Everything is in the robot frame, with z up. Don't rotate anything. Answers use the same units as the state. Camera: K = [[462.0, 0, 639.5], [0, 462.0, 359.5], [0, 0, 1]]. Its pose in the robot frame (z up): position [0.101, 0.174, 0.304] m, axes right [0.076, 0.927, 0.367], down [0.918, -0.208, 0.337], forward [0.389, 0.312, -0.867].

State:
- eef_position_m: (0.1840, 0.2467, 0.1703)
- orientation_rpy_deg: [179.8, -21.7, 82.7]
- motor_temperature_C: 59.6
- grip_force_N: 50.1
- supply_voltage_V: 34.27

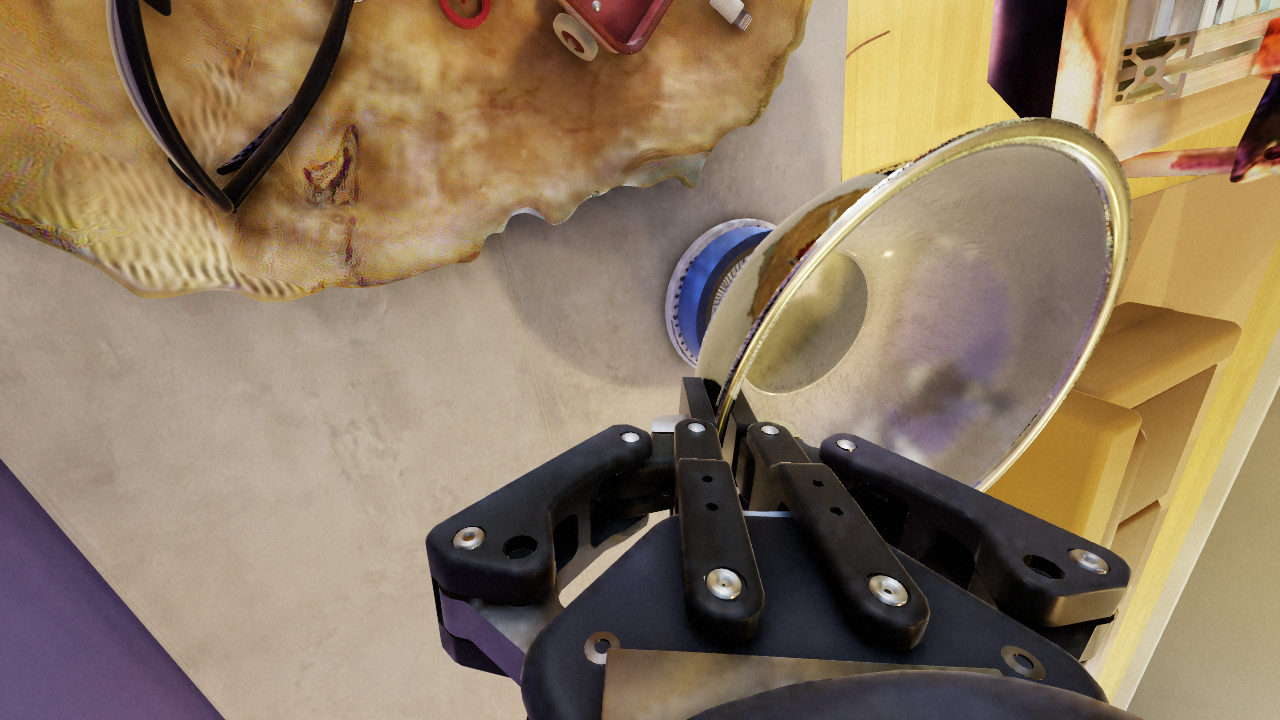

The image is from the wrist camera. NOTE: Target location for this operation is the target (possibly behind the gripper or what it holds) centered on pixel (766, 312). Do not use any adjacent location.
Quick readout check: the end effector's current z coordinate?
0.1703
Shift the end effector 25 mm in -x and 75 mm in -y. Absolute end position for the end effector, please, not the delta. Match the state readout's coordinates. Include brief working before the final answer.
Now at (0.1840, 0.2467, 0.1703)
Move by (-0.0250, -0.0750, 0.0000)
x: 0.1840 - 0.0250 = 0.1590
y: 0.2467 - 0.0750 = 0.1717
z: 0.1703 + 0.0000 = 0.1703
Answer: (0.1590, 0.1717, 0.1703)
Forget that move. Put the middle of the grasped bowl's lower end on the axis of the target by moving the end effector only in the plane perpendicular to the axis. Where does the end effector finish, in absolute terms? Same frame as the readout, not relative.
(0.1867, 0.2505, 0.1703)
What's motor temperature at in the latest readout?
59.6 C
